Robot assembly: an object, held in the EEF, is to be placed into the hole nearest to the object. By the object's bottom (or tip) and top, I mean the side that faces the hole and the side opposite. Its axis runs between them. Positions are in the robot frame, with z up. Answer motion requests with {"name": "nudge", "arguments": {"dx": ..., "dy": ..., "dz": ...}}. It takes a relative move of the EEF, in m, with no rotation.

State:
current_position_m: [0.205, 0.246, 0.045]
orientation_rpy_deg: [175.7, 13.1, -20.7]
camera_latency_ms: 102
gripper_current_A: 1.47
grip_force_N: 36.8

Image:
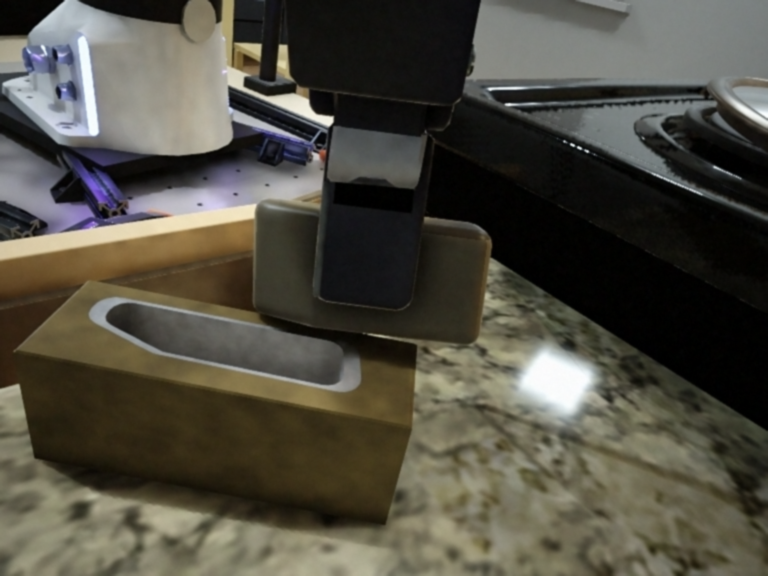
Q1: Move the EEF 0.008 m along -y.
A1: {"name": "nudge", "arguments": {"dx": 0.000, "dy": -0.008, "dz": 0.000}}
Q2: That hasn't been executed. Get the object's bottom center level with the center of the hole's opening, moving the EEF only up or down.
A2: {"name": "nudge", "arguments": {"dx": 0.000, "dy": 0.000, "dz": -0.004}}
